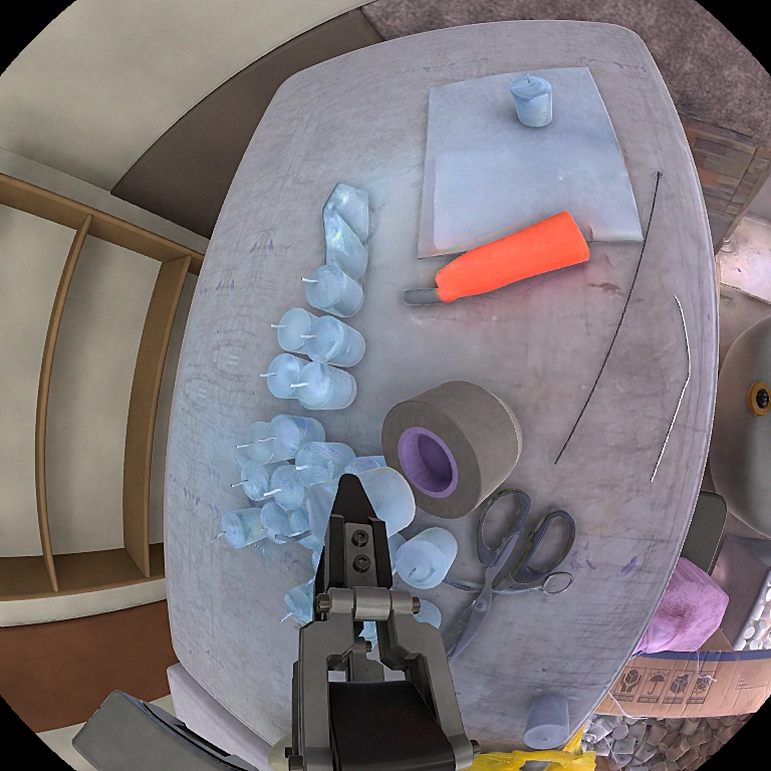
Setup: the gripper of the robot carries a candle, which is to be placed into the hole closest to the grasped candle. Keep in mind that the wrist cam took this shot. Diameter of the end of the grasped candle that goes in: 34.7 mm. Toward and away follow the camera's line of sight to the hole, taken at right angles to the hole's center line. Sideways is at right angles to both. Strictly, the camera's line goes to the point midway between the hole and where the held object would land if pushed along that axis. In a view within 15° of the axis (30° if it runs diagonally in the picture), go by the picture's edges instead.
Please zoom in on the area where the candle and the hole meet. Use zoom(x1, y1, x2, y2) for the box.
zoom(180, 350, 490, 660)
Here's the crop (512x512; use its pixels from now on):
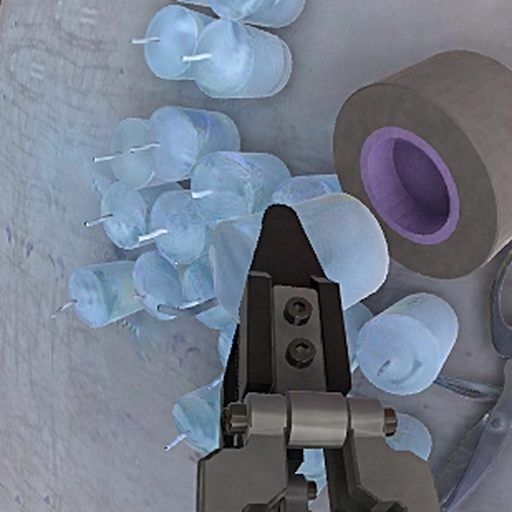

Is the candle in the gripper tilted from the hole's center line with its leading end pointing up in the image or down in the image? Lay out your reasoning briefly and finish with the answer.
Leading end at (353, 242)
50 mm back along its center line: (211, 299)
If it were straight, that would be at (219, 324)
The difference has a component of 25.4 px up in the image
At about 3.75 px/mm, that's 25.4 / 3.75 = 6.8 mm
Its tail end leans asin(6.8 / 50) = 8° that way, so its leading end points down in the image
Answer: down

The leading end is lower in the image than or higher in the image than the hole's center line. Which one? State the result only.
lower

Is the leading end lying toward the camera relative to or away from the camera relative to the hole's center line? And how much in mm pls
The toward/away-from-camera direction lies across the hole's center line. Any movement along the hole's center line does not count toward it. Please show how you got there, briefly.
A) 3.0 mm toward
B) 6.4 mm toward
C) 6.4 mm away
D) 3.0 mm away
Leading end at (353, 242), hole at (406, 187)
Gap along the axis ≈ 24.4 mm
Pushed straight in, it lands at (405, 207)
Its miss has a component of 12.1 px away from the camera
Scale that way ≈ 1.88 px/mm
Offset = 12.1 / 1.88 = 6.4 mm
Answer: C

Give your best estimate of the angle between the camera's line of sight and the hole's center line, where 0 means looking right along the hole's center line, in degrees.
51

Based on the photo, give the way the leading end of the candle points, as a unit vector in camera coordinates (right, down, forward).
[0.76, -0.13, 0.64]

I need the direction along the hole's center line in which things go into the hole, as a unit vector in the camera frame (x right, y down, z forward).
[0.72, -0.28, 0.63]

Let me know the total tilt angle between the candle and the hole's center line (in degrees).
9
